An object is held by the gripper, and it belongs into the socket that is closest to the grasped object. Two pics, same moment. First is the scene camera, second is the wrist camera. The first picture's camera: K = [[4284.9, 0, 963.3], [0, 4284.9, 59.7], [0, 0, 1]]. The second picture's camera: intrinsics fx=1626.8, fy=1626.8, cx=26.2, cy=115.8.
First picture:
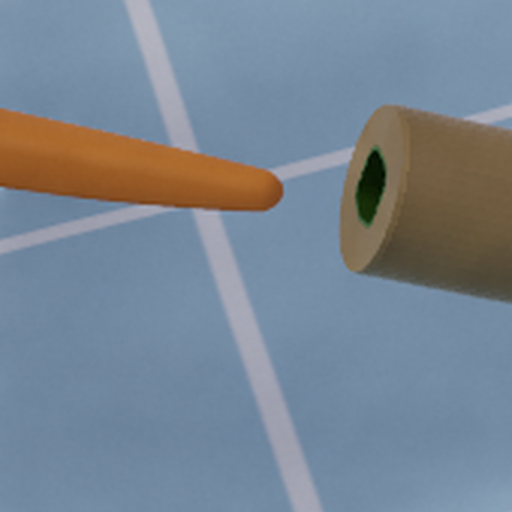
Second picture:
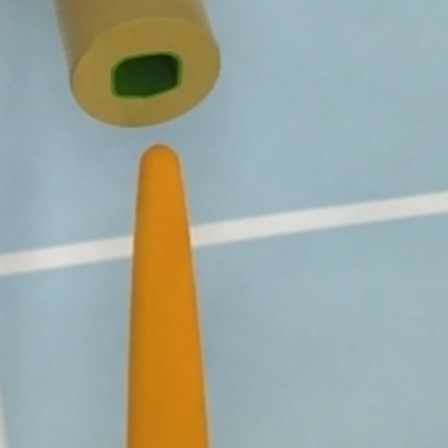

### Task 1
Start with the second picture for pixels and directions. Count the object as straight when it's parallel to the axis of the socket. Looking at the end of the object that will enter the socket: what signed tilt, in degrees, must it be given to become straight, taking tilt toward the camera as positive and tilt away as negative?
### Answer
-4°

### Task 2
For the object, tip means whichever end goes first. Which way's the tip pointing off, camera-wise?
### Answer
Toward the camera.

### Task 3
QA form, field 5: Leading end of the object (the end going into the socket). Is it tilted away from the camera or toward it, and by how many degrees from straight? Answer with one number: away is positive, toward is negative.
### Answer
-4°

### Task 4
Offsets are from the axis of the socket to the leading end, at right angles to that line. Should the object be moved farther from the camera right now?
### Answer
No

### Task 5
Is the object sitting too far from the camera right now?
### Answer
Yes

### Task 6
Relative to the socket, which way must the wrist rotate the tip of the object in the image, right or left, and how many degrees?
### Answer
Left, 11 degrees

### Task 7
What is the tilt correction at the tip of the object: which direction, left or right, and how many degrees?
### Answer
Left, 11°
